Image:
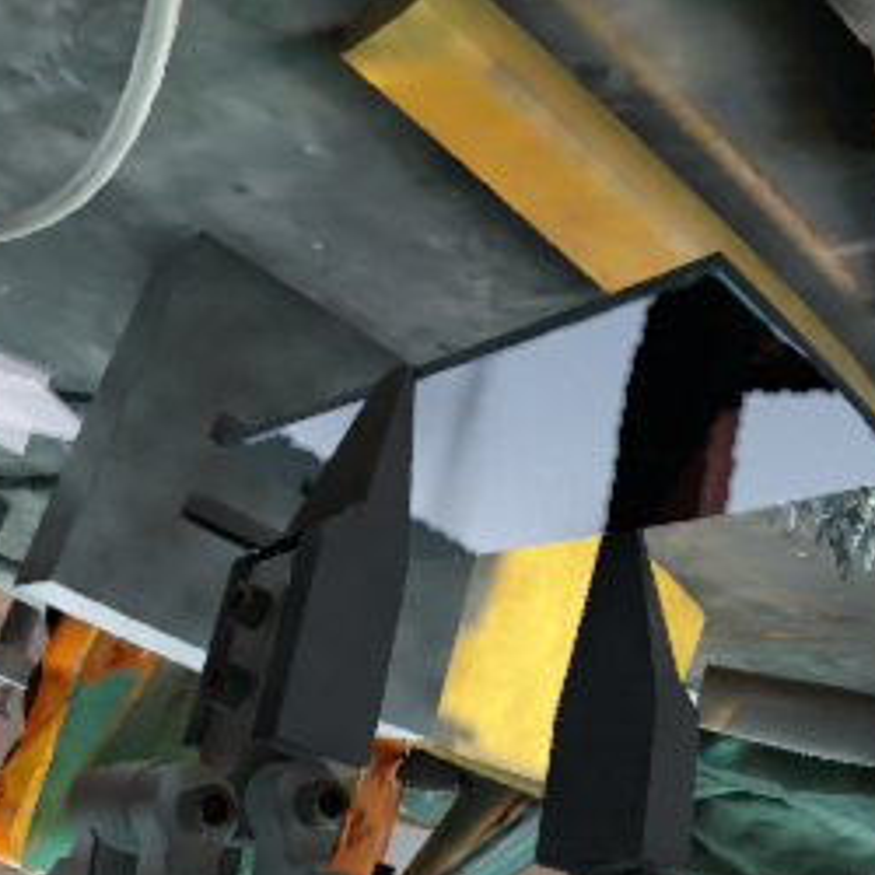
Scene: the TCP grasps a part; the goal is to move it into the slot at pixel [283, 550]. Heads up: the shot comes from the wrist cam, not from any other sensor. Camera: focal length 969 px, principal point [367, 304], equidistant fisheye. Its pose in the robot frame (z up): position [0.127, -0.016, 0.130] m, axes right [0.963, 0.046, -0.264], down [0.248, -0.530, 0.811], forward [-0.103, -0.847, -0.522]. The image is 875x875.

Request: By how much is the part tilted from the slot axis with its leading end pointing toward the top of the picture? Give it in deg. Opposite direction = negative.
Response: 0.8
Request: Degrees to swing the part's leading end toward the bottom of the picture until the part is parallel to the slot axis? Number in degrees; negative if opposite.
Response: 0.8
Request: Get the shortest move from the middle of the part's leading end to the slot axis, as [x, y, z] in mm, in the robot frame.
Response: [12.2, -8.4, -0.1]
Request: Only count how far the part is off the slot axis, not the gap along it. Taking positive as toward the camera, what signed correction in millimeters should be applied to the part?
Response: -12.3 mm
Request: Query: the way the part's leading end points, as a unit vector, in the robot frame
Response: [-0.58, -0.81, -0.01]
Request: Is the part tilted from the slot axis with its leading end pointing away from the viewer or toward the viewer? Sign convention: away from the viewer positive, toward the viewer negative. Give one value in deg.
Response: -0.4
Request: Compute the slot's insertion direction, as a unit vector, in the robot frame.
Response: [-0.57, -0.82, 0.00]
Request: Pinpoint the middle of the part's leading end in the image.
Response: [326, 503]
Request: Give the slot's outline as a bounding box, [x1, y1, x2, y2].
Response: [179, 486, 376, 607]
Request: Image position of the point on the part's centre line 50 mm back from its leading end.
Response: [502, 464]
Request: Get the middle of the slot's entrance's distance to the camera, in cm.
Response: 23.5 cm
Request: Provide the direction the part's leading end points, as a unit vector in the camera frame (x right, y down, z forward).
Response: [-0.59, 0.28, 0.75]
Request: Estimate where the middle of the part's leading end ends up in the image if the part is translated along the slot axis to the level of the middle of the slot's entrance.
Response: [232, 525]
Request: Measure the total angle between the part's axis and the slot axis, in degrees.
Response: 0.9°
